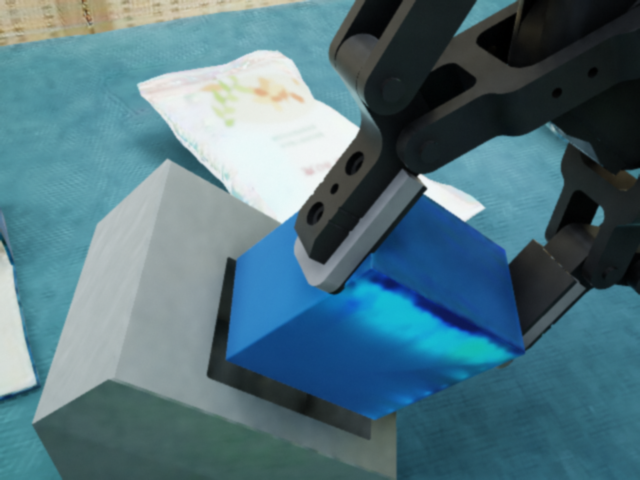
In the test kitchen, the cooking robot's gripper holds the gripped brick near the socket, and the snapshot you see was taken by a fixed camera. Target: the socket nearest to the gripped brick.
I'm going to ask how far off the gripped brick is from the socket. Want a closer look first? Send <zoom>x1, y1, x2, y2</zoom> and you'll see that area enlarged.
<zoom>120, 110, 490, 480</zoom>
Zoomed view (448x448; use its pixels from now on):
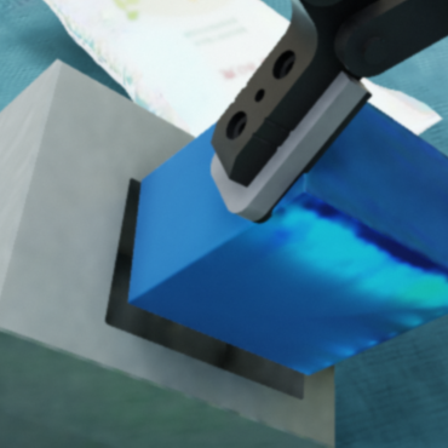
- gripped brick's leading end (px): (226, 279)
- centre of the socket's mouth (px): (219, 291)
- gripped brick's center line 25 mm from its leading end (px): (288, 244)
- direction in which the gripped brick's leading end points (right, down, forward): [-0.66, 0.46, 0.59]
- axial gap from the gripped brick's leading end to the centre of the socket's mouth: 0.0028 m
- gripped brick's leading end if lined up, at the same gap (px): (225, 288)
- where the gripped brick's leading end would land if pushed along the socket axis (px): (220, 283)
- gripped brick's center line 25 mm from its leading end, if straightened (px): (288, 250)

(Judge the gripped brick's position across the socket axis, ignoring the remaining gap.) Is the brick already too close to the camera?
No

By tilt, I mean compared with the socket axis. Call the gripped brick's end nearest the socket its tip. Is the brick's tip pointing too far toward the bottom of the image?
Yes

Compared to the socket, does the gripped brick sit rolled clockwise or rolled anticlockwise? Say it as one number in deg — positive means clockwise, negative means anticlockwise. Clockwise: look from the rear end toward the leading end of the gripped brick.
0

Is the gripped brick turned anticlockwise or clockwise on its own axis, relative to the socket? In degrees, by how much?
0 deg

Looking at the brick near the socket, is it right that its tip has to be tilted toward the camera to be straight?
No

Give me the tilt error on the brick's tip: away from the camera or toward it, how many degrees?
Toward the camera, 3°
